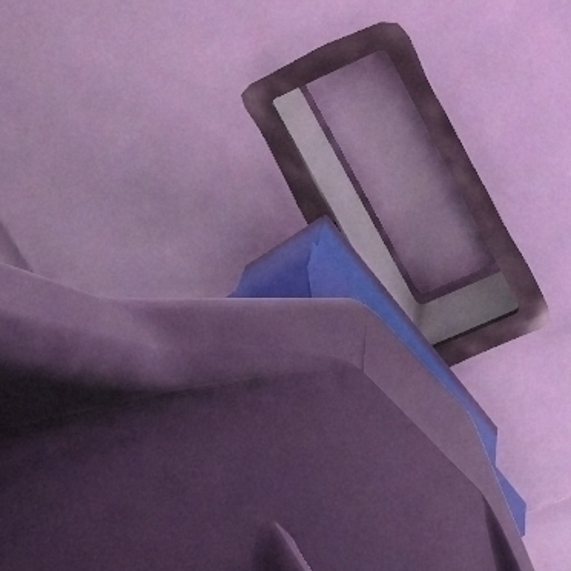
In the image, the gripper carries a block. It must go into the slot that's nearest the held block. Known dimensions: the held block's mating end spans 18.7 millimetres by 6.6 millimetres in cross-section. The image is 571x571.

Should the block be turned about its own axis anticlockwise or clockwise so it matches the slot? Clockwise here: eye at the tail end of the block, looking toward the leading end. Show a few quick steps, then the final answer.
Across its leading end, its midline runs from [284, 239] to [458, 452]
Matched to the slot, that would run from [305, 228] to [438, 462]
So it's rolled about 10° anticlockwise
Final answer: clockwise
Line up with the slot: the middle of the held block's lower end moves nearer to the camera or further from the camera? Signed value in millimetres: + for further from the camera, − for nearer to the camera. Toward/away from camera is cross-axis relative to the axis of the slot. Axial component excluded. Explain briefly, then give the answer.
Leading end at [374, 348], slot at [398, 209]
Gap along the axis ≈ 6.7 mm
Pushed straight in, it lands at [382, 304]
Its miss has a component of 97.2 px further from the camera
Scale that way ≈ 13.66 px/mm
Offset = 97.2 / 13.66 = 7.1 mm
Final answer: -7.1
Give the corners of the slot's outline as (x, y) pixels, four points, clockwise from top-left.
[266, 101], [385, 45], [523, 311], [410, 359]
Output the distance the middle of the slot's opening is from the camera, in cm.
11.9 cm
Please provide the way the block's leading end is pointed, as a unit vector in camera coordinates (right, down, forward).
[0.04, -0.44, 0.90]
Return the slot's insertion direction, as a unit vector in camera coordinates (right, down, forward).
[0.03, -0.43, 0.90]
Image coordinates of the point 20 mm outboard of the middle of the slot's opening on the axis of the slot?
[373, 341]
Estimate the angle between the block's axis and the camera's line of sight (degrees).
28°
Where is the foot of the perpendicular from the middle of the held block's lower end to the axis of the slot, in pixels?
[391, 249]
